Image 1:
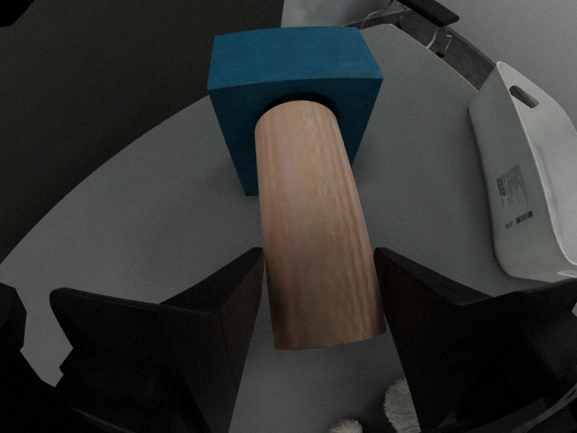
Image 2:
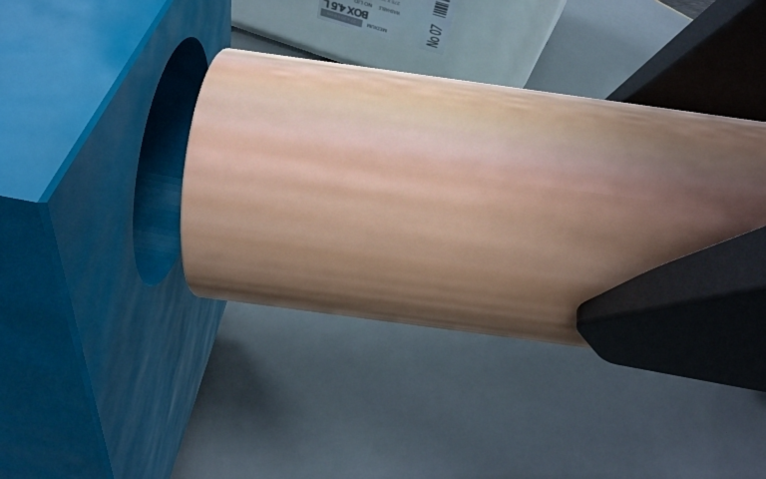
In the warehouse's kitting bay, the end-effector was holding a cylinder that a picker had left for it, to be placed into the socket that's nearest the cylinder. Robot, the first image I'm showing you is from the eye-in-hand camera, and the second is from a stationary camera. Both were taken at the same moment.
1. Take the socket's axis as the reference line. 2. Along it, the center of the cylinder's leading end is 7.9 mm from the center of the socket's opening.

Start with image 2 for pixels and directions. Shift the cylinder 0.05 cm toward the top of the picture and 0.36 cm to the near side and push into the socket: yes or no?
No. That move goes the wrong way. Tilt the cylinder's back end 3° toward the bottom of the picture, pivoting on its leading end. Shift the cylinder 0.05 cm toward the top of the picture and 0.36 cm to the far side. Then push it straight in.
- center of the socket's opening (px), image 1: (300, 121)
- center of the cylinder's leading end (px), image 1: (296, 130)
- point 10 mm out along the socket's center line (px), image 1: (302, 135)
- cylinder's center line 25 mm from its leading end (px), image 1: (303, 169)
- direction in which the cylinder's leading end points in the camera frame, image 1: [-0.12, -0.91, 0.40]
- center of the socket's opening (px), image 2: (176, 163)
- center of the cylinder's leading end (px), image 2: (215, 174)
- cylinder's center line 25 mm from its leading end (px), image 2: (356, 193)
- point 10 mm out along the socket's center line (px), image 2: (231, 174)
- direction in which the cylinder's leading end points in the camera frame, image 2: [-0.99, -0.13, -0.02]
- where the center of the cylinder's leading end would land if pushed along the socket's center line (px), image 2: (171, 165)
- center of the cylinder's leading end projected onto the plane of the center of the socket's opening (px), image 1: (294, 119)
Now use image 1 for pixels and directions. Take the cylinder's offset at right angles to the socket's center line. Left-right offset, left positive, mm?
2.7 mm
